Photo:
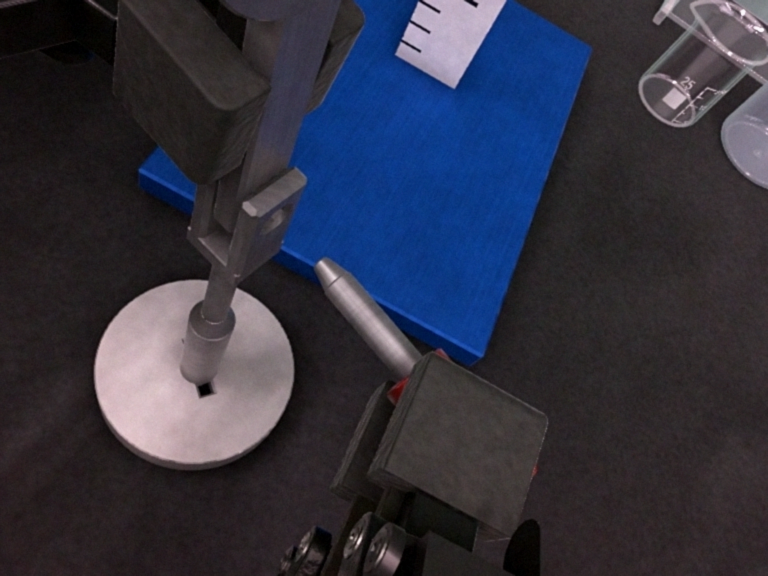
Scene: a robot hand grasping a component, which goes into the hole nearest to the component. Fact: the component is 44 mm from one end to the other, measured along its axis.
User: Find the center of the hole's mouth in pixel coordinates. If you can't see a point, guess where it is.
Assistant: (275, 218)
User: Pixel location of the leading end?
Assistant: (319, 261)
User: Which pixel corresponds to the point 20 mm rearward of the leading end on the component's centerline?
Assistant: (405, 361)
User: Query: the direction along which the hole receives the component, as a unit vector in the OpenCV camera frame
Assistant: [-0.70, -0.71, 0.07]
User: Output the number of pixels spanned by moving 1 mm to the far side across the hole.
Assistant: 1.6
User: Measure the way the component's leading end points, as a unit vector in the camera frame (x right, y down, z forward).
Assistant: [-0.65, -0.75, 0.10]
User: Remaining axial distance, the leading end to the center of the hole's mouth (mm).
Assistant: 11.2 mm
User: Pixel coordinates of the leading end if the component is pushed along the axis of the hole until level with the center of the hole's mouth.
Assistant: (268, 210)
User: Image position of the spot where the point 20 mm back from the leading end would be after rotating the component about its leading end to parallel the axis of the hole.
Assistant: (411, 356)
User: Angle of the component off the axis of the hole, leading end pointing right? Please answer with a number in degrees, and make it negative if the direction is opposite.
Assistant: 4
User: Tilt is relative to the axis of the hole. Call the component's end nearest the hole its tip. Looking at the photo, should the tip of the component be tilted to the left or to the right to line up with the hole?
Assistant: To the left.
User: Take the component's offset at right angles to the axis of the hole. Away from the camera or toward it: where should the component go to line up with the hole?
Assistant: Away from it
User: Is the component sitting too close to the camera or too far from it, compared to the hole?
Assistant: Too close
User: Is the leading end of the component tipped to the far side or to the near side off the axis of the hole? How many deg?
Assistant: Far side, 2°
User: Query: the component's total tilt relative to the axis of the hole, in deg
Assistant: 4°
